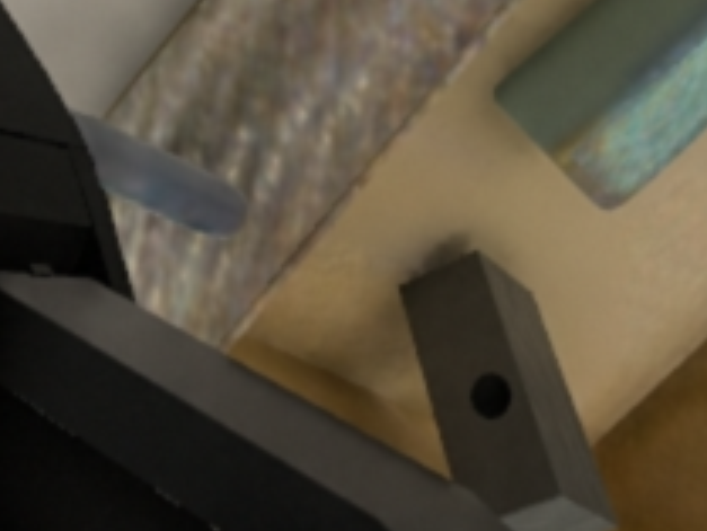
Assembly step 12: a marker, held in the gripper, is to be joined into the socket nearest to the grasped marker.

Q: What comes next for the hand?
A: Tilt the marker's tail end 7° right, pivoting on its leading end. Shift the marker 7.2 mm left and 1.7 mm up in the image. Then push it straight in.
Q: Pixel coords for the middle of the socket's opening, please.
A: [490, 396]
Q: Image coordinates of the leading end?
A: [231, 215]
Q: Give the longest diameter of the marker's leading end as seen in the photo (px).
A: 53 px
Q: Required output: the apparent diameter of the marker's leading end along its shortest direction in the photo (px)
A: 35 px
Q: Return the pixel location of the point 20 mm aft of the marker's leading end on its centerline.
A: [165, 184]
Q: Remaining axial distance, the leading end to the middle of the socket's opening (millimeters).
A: 142.1 mm
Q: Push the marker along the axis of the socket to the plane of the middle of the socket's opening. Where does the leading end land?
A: [514, 397]
